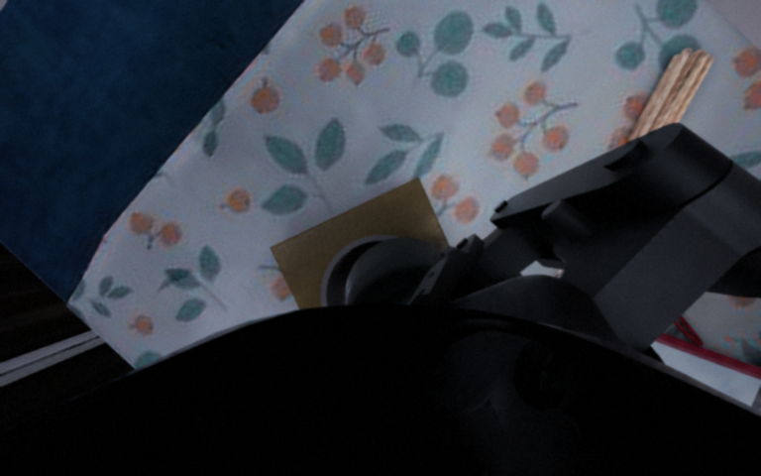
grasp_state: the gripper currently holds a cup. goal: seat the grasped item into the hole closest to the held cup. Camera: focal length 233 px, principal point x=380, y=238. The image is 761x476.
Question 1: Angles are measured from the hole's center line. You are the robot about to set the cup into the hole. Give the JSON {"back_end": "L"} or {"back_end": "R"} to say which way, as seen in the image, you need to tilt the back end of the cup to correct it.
{"back_end": "L"}
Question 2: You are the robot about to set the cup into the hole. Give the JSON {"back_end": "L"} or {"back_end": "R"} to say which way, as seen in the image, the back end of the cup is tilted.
{"back_end": "R"}
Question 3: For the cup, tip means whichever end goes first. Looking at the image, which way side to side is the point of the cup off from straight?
Left
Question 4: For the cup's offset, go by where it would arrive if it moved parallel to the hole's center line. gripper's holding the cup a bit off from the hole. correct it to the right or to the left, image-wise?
to the left
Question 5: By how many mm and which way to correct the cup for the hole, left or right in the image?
14.7 mm left
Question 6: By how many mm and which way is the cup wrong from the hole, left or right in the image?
14.7 mm right
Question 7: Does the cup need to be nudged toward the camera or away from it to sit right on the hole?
Away from it
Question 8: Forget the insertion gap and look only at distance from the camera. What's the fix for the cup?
Move it away from the camera.
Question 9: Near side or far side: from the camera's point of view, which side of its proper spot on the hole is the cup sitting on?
Near side
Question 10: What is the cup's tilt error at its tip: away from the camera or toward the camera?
The tip is off by 4.0° toward the camera.
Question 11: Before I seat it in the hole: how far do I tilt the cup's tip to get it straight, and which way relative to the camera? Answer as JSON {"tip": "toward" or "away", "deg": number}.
{"tip": "away", "deg": 4.0}
